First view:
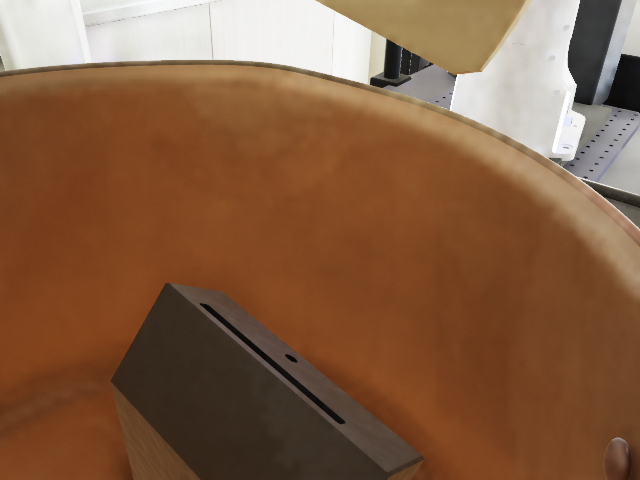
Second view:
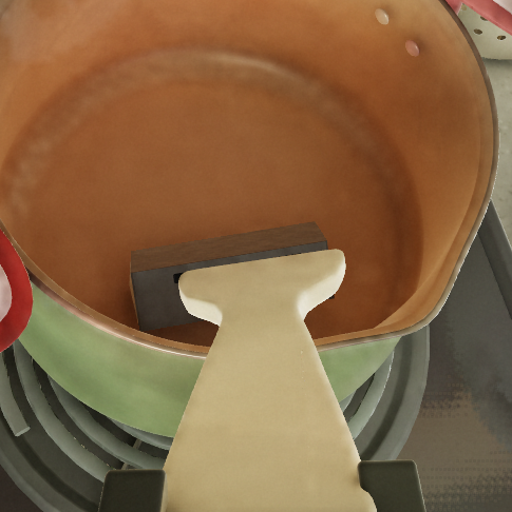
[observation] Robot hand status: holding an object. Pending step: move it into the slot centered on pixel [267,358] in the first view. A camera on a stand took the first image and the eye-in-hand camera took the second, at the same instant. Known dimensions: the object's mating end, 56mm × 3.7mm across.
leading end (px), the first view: (375, 33)
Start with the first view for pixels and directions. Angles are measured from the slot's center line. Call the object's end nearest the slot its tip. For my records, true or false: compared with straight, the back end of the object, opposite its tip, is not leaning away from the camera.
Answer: True
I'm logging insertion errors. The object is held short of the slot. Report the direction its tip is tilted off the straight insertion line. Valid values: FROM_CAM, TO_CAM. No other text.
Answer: FROM_CAM
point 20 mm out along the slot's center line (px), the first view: (303, 297)
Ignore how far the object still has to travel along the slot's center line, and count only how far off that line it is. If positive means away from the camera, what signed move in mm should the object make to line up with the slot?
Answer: +19.8 mm
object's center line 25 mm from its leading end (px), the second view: (262, 271)
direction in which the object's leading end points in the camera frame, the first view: [-0.48, 0.83, 0.29]
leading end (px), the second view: (262, 262)
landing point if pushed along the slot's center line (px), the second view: (241, 208)
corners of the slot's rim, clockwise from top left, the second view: (172, 274), (302, 252), (303, 262), (174, 283)
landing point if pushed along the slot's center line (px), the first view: (194, 346)
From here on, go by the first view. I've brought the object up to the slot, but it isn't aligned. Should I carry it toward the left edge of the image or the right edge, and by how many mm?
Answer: The right edge, 17.6 mm
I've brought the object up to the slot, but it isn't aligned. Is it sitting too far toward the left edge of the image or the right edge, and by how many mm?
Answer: The left edge, 17.6 mm
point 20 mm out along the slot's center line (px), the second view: (242, 281)
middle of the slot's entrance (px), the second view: (238, 268)
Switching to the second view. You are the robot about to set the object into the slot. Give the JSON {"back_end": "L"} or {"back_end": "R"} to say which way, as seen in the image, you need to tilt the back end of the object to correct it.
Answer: {"back_end": "R"}
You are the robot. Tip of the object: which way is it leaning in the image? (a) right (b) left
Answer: a
